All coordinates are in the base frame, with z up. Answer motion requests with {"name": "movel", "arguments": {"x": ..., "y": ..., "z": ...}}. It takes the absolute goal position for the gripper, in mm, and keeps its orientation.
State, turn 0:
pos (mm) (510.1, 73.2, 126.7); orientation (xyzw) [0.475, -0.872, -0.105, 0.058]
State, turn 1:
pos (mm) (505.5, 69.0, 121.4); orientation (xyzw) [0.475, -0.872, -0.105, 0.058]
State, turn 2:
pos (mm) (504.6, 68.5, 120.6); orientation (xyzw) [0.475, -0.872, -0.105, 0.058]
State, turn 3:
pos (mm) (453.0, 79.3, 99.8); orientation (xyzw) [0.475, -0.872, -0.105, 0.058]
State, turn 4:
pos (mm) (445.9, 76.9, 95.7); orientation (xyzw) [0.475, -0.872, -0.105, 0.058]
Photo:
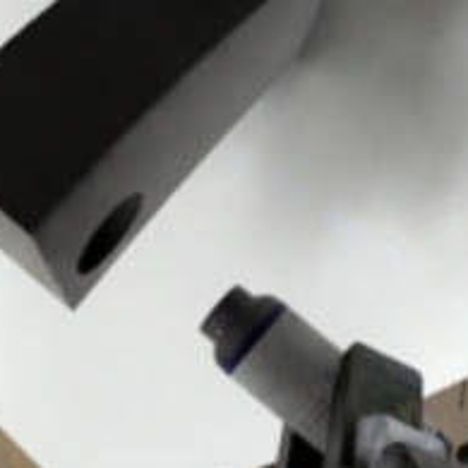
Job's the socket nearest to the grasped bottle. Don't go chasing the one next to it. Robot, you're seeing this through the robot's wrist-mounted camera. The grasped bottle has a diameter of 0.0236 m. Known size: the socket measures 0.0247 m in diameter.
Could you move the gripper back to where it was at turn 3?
{"name": "movel", "arguments": {"x": 453.0, "y": 79.3, "z": 99.8}}
